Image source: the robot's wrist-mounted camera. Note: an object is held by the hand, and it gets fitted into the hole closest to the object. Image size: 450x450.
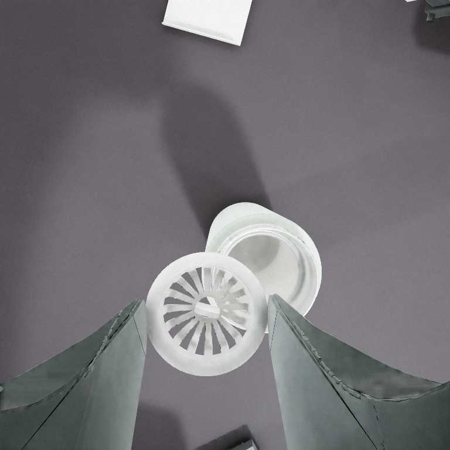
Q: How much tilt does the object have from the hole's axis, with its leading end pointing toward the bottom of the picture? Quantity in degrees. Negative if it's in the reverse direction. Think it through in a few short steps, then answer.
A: Leading end at (208, 306)
10 mm back along its center line: (207, 310)
If it were straight, that would be at (207, 314)
The difference has a component of 3.6 px toward the top of the picture
At about 2.72 px/mm, that's 3.6 / 2.72 = 1.3 mm
Its tail end leans asin(1.3 / 10) = 7° that way, so its leading end points toward the bottom of the picture
Answer: +7

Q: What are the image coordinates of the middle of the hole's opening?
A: (265, 280)

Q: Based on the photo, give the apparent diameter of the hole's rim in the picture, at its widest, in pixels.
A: 103 px

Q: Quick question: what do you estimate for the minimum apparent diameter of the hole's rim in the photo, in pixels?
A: 100 px

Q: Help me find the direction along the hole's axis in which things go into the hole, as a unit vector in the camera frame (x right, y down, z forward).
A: [-0.01, -0.09, 1.00]

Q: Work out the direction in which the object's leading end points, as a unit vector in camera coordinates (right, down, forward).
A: [-0.01, 0.04, 1.00]

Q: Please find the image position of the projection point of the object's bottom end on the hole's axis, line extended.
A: (274, 301)

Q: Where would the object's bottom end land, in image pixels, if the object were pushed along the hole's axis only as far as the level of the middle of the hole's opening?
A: (210, 285)
